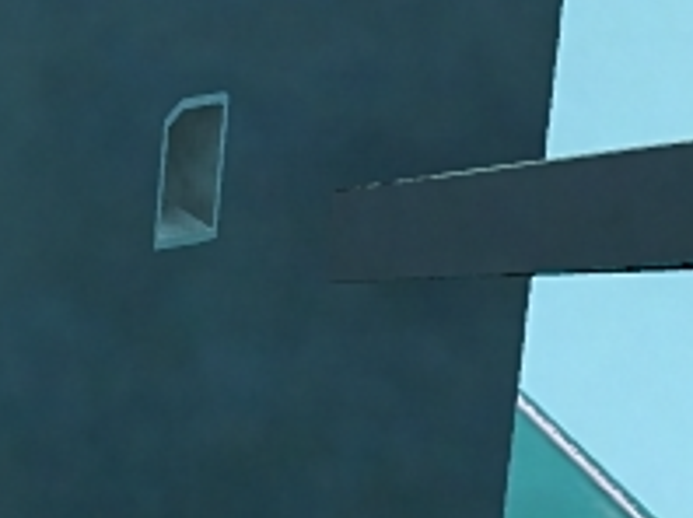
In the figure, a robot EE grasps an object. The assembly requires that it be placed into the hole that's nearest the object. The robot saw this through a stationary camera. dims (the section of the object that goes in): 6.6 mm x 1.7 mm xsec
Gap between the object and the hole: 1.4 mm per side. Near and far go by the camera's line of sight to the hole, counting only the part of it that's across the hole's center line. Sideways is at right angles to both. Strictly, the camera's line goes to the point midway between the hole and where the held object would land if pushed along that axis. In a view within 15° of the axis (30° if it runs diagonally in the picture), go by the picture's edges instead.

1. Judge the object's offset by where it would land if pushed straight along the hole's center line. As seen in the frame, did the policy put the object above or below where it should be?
Above
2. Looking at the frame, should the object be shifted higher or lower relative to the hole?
Lower
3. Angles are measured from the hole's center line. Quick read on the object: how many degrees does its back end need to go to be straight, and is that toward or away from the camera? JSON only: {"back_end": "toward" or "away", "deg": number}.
{"back_end": "away", "deg": 12}
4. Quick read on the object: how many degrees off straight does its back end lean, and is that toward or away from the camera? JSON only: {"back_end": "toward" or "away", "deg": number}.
{"back_end": "toward", "deg": 12}
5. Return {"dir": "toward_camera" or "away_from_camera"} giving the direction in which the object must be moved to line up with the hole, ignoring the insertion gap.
{"dir": "away_from_camera"}
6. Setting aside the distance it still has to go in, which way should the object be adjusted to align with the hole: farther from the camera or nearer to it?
Farther
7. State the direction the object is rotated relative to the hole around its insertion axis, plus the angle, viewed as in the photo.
clockwise, 15°
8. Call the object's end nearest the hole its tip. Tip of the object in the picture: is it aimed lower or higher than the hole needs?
lower
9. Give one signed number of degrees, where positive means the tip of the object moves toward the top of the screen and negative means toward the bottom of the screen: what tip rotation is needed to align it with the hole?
19
